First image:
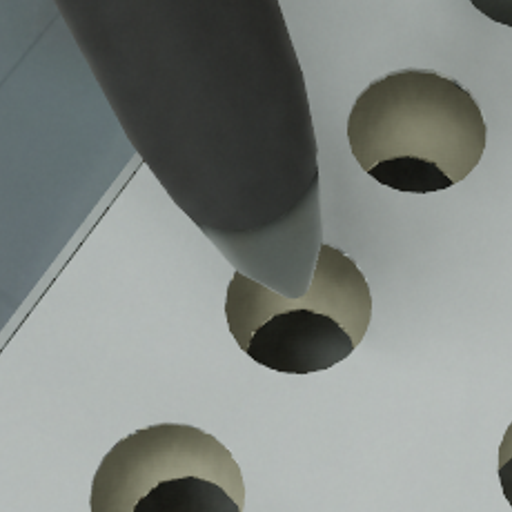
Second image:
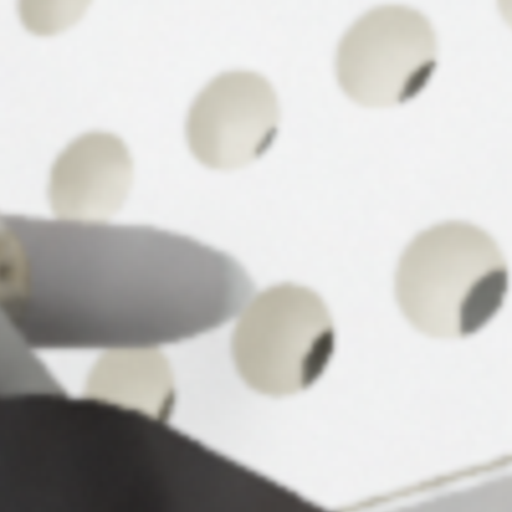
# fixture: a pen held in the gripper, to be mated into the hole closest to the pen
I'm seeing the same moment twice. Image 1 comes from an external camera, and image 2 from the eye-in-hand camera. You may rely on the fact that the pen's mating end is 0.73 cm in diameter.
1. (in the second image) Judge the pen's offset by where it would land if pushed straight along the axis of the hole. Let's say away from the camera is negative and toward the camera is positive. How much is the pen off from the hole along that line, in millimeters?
+0.9 mm
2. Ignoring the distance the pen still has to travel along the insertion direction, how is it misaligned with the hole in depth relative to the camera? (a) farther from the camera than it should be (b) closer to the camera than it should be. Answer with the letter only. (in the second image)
b
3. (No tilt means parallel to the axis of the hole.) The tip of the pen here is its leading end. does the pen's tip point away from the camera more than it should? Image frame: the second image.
yes
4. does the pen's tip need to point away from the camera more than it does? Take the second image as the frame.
no
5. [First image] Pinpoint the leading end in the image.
[294, 284]
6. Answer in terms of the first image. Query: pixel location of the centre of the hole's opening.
[298, 304]
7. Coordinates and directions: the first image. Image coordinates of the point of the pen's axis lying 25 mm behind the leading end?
[197, 61]
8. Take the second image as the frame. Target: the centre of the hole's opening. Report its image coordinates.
[281, 339]
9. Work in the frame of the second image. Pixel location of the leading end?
[246, 288]
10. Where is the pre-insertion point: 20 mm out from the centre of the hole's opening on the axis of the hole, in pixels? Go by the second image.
[184, 289]
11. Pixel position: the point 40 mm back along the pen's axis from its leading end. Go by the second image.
[37, 283]
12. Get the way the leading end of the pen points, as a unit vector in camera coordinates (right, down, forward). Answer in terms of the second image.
[0.55, 0.18, 0.82]
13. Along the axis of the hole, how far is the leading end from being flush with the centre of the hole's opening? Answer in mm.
11.7 mm
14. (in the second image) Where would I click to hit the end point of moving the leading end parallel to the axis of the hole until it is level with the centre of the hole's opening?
[300, 318]
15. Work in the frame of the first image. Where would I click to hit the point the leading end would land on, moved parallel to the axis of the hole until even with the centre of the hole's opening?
[296, 338]
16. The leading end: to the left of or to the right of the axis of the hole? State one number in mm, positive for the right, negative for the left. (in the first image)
-0.2
